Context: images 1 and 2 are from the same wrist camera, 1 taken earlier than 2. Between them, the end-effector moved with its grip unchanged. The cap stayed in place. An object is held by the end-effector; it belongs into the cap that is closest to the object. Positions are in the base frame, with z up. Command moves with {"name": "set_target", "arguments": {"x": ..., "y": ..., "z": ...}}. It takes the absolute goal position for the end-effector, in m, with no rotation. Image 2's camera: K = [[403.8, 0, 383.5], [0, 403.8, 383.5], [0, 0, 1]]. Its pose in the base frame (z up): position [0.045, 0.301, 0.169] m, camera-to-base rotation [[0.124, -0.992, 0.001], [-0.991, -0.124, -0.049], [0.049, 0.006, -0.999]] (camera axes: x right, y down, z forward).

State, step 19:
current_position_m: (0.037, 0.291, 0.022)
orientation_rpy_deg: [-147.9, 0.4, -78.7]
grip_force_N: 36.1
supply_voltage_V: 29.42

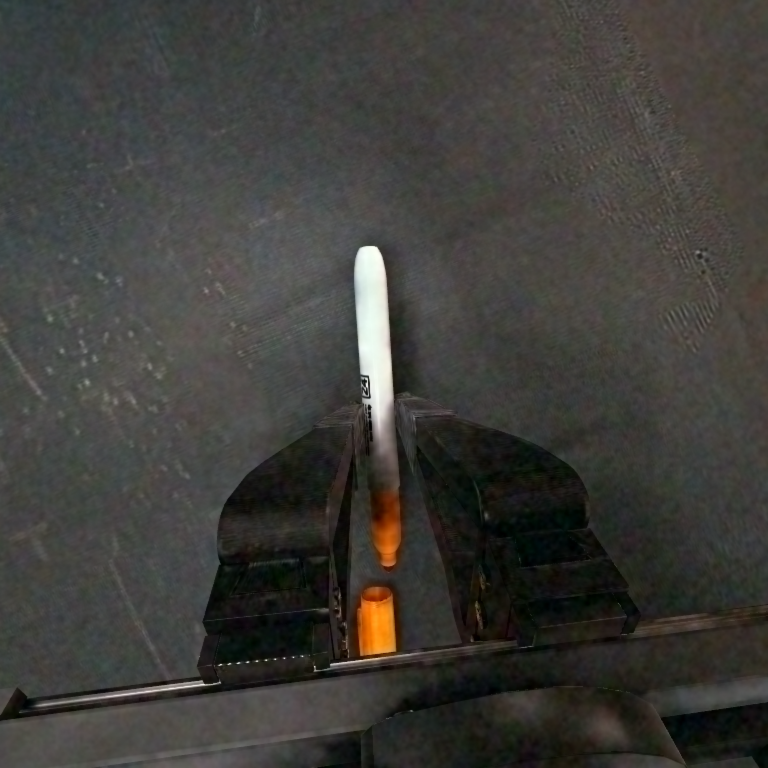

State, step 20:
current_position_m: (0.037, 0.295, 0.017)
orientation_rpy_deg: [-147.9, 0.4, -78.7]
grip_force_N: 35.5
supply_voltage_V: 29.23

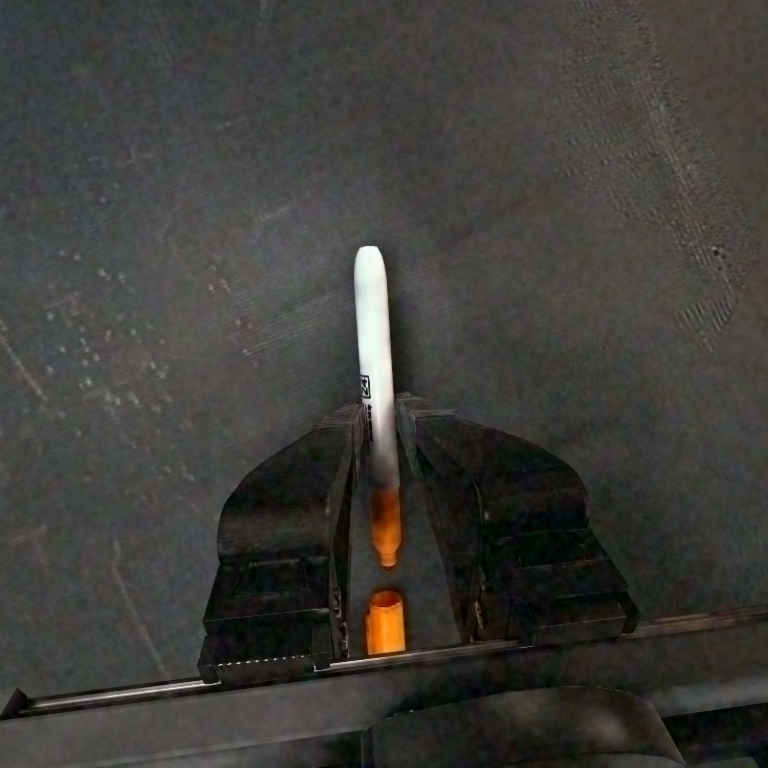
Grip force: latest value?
35.5 N

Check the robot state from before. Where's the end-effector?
(0.037, 0.295, 0.017)

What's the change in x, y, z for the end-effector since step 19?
(0.000, 0.004, -0.005)
